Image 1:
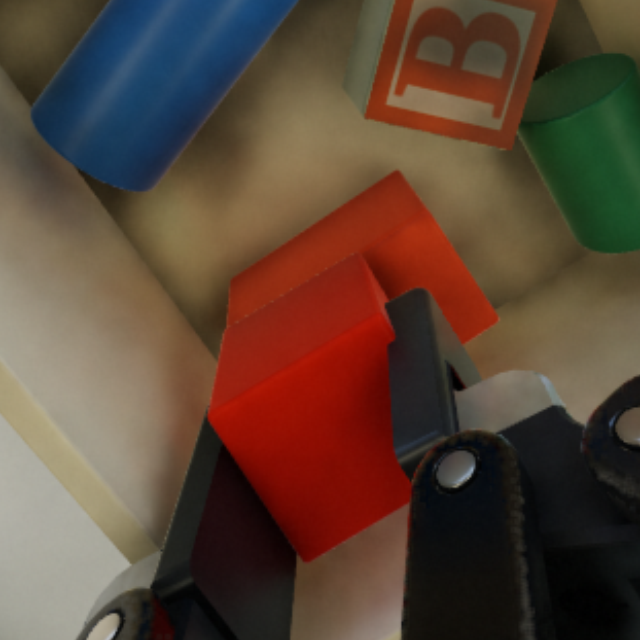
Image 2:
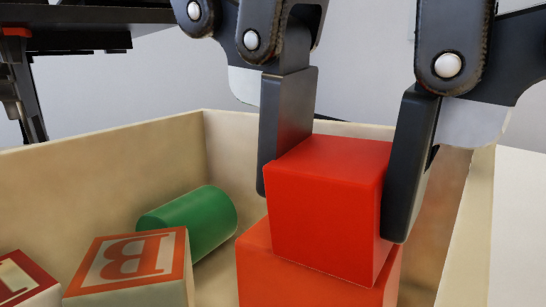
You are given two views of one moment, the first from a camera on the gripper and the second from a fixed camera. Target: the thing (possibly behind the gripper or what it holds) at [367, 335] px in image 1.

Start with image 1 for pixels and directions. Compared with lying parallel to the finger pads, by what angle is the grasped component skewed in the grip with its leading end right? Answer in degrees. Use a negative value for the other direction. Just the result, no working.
-8
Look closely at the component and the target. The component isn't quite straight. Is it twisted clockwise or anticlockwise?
clockwise
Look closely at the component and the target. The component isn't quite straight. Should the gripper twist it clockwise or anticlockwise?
anticlockwise
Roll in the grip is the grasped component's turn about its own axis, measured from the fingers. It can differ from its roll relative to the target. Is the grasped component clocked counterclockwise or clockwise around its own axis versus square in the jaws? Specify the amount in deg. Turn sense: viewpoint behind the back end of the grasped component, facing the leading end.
clockwise, 1 degree
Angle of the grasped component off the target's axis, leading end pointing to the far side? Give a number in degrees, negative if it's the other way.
6
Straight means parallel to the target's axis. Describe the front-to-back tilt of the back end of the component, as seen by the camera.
Leaning toward the camera
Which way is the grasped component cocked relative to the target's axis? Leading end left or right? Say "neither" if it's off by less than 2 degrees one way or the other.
neither
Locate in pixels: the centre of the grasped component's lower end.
(328, 350)
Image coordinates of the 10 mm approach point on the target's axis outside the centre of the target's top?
(376, 365)
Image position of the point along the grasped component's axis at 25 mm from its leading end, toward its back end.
(340, 427)
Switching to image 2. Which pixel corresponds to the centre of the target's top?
(319, 236)
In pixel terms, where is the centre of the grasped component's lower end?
(338, 241)
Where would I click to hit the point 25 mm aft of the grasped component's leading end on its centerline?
(336, 167)
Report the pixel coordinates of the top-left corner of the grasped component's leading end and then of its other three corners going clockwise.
(315, 208), (401, 229), (371, 291), (271, 255)
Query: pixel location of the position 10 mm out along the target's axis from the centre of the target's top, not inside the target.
(319, 208)
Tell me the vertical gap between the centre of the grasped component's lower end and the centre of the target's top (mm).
1.8 mm
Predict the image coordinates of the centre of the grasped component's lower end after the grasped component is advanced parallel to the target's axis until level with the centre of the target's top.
(338, 246)
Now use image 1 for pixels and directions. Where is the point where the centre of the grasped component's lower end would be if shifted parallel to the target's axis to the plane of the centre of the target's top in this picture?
(327, 344)
